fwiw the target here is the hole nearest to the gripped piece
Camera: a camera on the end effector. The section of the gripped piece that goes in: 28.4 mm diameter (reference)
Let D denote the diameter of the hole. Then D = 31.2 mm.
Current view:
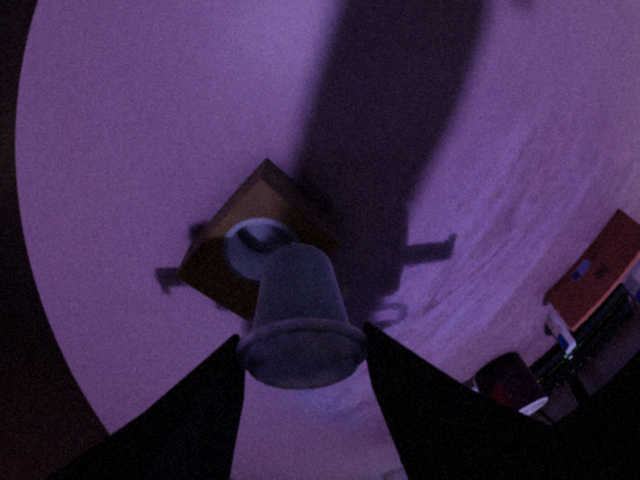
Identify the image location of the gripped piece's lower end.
(297, 266)
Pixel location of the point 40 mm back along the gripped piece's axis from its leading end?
(303, 368)
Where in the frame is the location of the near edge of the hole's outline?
(263, 223)
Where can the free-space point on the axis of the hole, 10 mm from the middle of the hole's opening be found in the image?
(260, 269)
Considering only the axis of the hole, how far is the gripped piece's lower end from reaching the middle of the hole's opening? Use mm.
17 mm
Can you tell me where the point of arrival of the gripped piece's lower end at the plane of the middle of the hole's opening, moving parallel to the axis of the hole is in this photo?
(297, 240)
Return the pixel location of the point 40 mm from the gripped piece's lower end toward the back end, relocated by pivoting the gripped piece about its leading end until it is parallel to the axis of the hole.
(301, 360)
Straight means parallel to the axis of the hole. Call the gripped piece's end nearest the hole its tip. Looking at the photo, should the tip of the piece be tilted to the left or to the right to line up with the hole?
To the right.
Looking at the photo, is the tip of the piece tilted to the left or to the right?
To the left.
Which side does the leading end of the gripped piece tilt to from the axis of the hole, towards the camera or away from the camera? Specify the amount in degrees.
Towards, 6.9°
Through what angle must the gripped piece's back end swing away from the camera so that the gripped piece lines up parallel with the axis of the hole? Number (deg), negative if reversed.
-6.9
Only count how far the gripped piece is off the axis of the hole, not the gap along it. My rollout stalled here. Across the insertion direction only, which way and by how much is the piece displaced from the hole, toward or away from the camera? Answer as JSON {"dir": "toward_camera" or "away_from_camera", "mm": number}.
{"dir": "toward_camera", "mm": 8}
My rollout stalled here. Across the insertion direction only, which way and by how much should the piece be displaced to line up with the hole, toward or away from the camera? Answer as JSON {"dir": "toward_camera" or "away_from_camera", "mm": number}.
{"dir": "away_from_camera", "mm": 8}
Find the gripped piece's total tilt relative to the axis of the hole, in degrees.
7.1°
